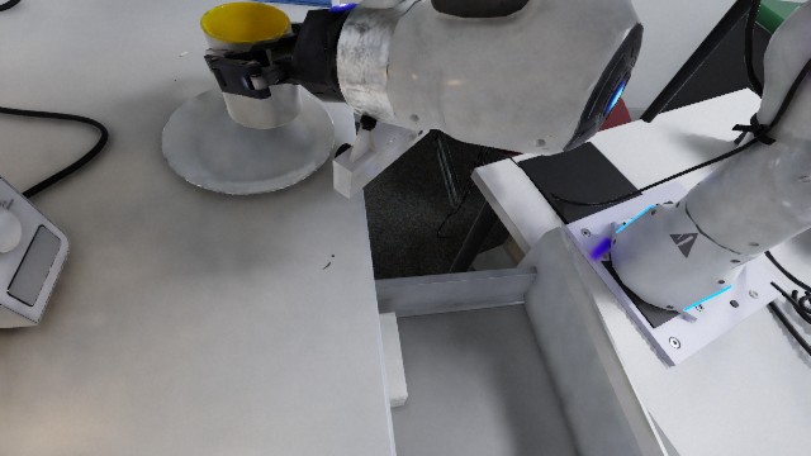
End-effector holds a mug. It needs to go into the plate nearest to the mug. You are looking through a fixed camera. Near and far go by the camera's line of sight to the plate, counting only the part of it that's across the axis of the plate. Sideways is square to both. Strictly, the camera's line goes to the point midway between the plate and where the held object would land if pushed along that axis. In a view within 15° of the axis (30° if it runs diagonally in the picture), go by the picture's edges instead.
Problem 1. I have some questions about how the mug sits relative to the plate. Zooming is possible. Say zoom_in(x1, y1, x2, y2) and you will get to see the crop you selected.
zoom_in(90, 0, 410, 320)
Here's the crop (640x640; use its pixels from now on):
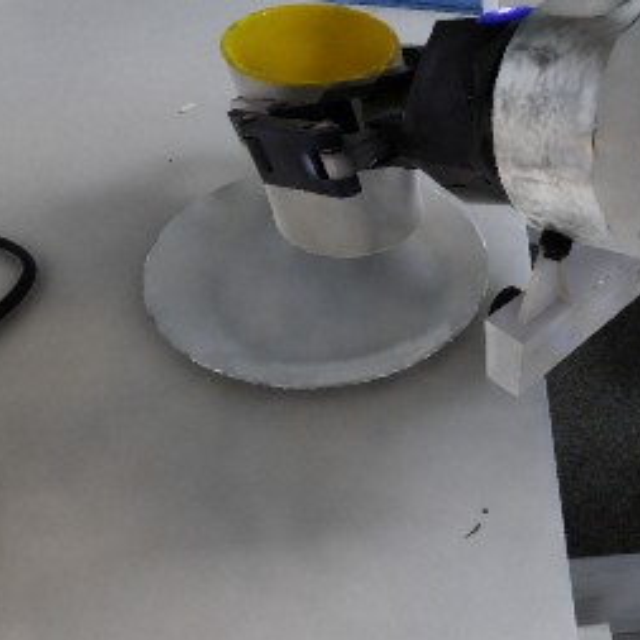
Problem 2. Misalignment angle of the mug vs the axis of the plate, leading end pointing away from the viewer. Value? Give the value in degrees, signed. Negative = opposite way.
-2
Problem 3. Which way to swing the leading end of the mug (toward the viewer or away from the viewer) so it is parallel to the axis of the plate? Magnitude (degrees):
away, 2°
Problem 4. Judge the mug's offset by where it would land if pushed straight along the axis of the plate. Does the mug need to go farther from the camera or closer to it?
Closer to the camera, by 20.0 mm.
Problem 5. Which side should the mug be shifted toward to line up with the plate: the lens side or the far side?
the lens side
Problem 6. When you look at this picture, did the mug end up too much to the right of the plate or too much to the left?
right
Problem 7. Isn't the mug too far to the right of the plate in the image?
Yes
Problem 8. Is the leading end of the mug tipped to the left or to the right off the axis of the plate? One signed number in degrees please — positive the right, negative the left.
1
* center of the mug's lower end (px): [351, 213]
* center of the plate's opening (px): [325, 261]
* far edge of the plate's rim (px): [305, 167]
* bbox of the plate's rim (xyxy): [149, 166, 484, 382]
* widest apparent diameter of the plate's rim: 337 px
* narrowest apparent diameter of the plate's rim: 215 px
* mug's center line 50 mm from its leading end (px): [333, 132]
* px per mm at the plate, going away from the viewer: 1.2
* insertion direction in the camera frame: [-0.14, 0.56, 0.82]
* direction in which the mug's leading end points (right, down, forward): [-0.11, 0.59, 0.80]
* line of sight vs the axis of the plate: 50°
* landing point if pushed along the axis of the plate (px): [355, 235]
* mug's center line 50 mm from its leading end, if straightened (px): [335, 134]
